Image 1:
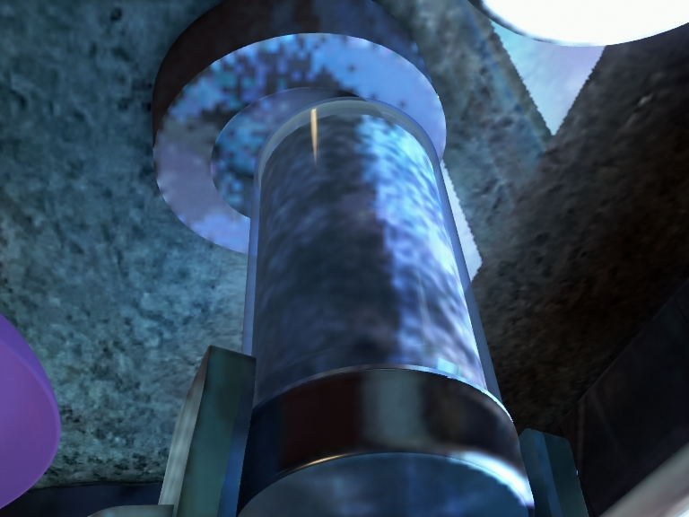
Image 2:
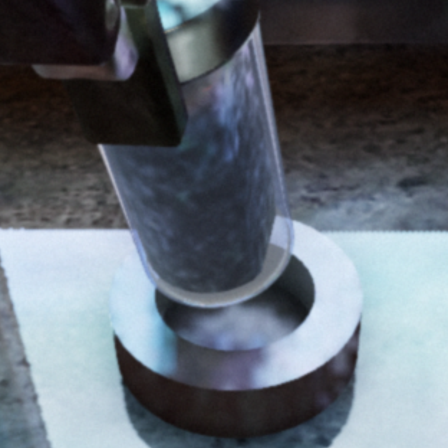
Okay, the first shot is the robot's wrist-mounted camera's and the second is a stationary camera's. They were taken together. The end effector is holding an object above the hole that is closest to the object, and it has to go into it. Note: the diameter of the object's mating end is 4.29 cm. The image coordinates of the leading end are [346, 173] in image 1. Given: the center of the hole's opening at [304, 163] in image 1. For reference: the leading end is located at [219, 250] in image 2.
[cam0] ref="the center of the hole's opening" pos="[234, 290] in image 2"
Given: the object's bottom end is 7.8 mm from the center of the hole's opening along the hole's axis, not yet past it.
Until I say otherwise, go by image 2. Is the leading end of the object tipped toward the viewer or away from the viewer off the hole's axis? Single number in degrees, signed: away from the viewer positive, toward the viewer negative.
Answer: 9

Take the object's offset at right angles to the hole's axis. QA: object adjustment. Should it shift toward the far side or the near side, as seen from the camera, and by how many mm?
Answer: Near side, 8 mm

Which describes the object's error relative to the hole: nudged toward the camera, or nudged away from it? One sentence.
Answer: It's nudged away from the camera.

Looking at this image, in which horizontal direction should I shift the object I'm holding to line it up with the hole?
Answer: To the right.

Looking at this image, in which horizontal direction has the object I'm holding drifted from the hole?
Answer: To the left.

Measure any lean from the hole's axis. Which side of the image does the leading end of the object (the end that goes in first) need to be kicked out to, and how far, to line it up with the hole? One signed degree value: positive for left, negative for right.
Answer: 8°

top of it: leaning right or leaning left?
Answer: left
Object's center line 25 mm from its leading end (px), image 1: [352, 241]
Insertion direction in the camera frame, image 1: [-0.18, -0.75, 0.63]
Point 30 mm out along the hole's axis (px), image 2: [231, 207]
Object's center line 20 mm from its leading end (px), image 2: [206, 202]
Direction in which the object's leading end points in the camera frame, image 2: [0.19, 0.60, 0.78]
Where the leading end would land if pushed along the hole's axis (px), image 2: [220, 270]
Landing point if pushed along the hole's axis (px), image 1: [340, 151]

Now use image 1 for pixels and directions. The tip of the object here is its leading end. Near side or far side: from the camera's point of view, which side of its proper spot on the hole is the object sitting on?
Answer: Near side

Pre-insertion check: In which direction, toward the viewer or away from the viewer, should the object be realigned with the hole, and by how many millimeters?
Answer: Away from the viewer, 1 mm
